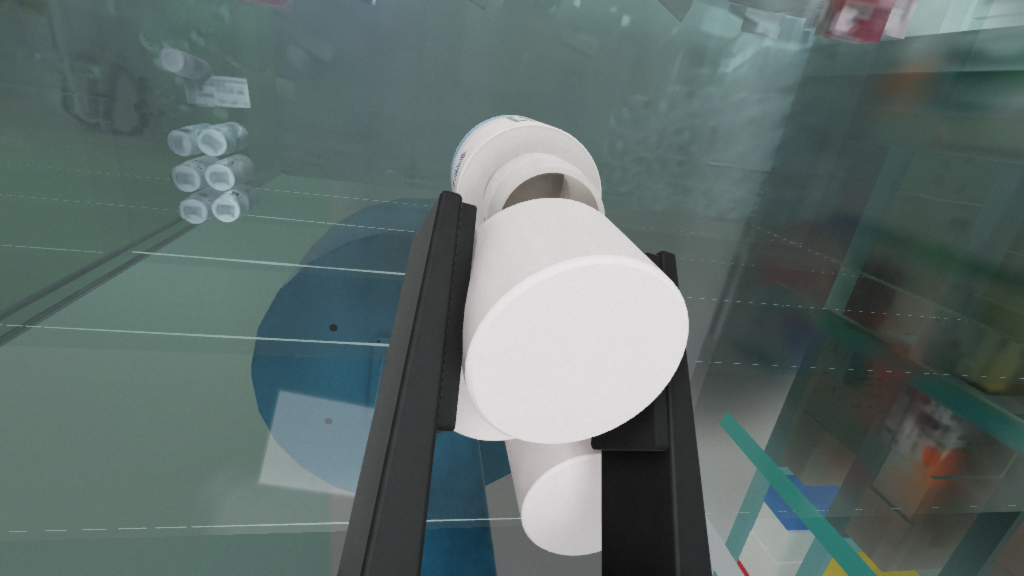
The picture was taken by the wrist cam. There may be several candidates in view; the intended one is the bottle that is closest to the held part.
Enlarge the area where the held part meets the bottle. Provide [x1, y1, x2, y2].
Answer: [360, 0, 730, 370]
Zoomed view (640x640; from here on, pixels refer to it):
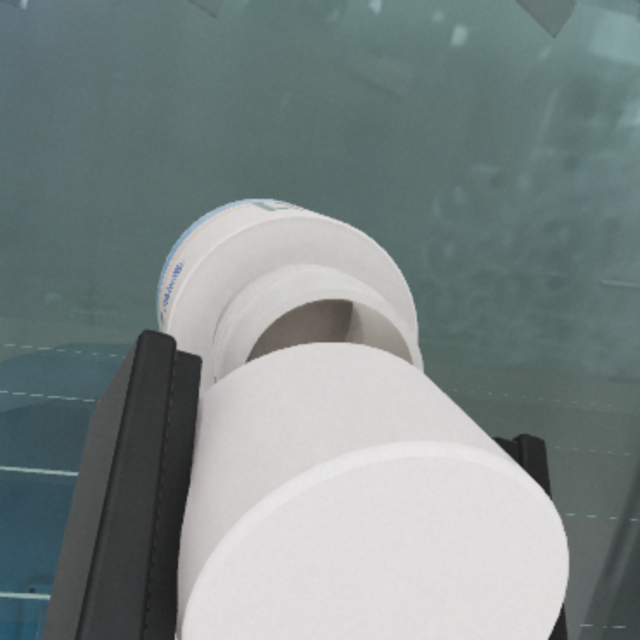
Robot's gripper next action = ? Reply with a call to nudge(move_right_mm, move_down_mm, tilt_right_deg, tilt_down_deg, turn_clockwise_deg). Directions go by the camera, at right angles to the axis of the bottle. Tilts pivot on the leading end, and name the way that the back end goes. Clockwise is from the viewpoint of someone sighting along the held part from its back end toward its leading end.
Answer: nudge(4.1, -10.9, -4, -8, 0)
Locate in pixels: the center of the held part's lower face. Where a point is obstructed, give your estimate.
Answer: (311, 495)
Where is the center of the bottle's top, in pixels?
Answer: (328, 388)
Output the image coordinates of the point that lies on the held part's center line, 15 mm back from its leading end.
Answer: (349, 562)
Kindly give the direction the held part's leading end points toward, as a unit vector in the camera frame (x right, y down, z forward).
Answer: [-0.23, -0.50, 0.84]
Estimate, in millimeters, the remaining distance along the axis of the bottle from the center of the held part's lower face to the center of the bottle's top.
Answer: 9.6 mm
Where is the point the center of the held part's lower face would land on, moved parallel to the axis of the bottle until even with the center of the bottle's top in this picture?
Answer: (297, 468)
